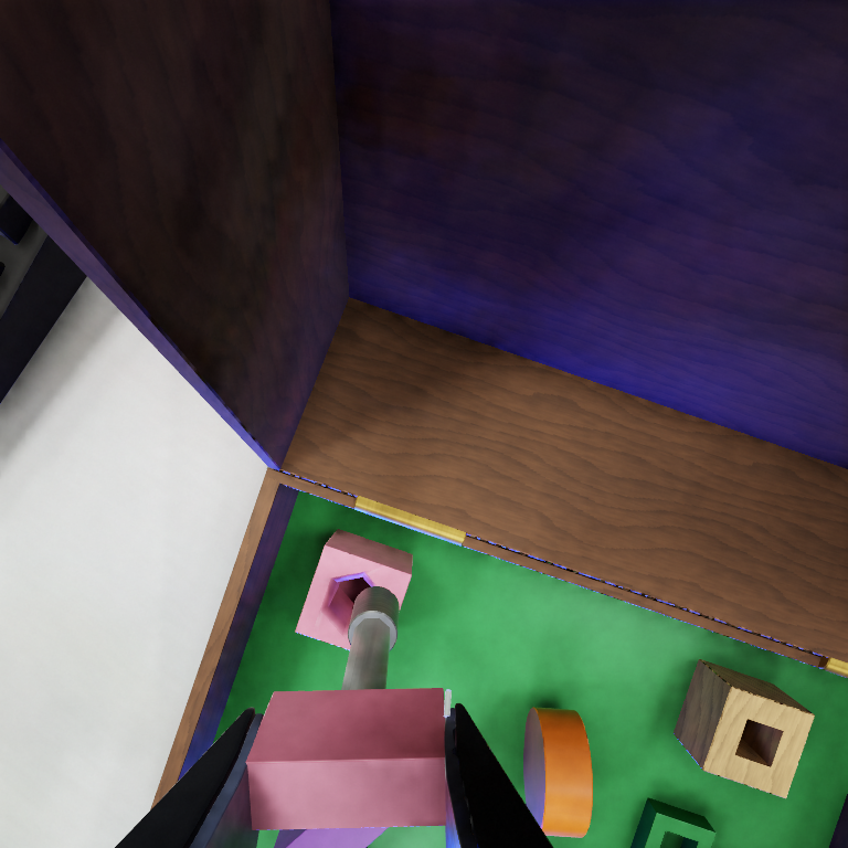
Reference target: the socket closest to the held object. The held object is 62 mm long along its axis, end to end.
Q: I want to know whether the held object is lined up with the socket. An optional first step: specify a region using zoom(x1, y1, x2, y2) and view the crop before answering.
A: zoom(300, 520, 510, 730)
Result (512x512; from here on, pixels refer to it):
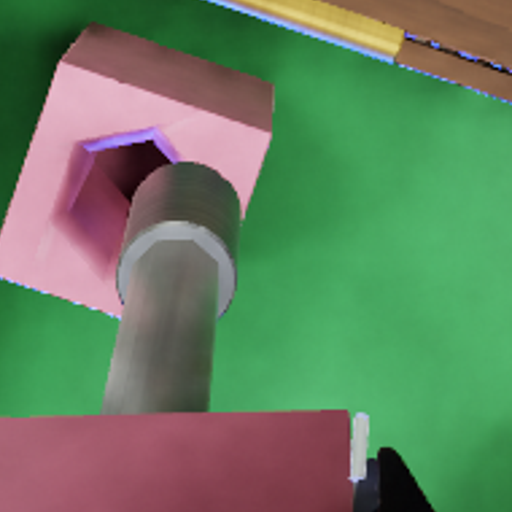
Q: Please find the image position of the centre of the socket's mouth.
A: (129,204)
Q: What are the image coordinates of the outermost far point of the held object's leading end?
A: (171,262)
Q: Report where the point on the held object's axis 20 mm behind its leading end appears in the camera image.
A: (171,313)
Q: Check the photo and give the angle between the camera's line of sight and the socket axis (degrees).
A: 18.1
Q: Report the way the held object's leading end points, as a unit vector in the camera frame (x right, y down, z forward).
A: [-0.01, -0.14, 0.99]
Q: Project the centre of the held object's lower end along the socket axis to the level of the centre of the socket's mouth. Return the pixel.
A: (198,163)
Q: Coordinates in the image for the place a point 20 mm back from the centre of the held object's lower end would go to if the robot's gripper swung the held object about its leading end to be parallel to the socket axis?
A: (170,283)
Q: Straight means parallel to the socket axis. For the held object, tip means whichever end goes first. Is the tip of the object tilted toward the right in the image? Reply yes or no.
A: no
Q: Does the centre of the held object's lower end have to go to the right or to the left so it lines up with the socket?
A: left
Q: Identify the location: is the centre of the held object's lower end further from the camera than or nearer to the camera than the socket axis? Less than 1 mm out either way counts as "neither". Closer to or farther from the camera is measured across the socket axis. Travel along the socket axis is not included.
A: nearer
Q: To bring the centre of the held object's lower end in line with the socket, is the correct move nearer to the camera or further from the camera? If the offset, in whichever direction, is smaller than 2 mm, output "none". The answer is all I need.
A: further
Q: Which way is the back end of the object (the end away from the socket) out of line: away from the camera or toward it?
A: Away from the camera
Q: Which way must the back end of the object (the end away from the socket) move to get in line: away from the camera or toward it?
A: Toward it
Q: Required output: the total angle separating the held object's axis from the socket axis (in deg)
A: 8.0
